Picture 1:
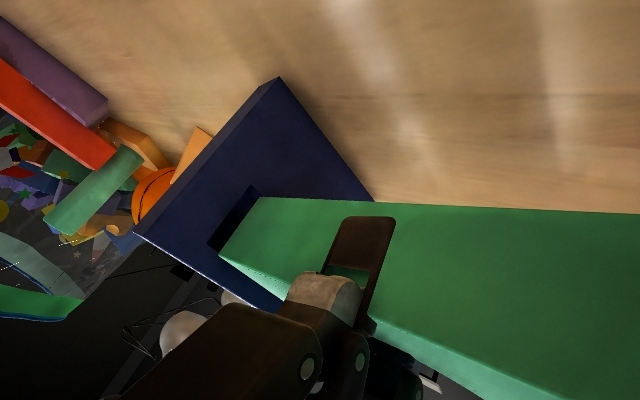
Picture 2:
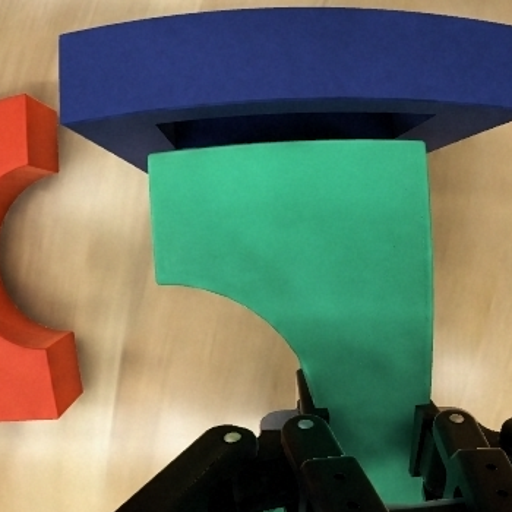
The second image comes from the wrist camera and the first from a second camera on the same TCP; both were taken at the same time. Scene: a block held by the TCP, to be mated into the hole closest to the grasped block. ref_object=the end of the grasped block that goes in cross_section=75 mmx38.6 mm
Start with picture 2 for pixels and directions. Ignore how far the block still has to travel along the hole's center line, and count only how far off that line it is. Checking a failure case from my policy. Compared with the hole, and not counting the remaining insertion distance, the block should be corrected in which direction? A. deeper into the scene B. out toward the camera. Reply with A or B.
A
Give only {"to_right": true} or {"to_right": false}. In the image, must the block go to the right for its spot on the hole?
{"to_right": true}
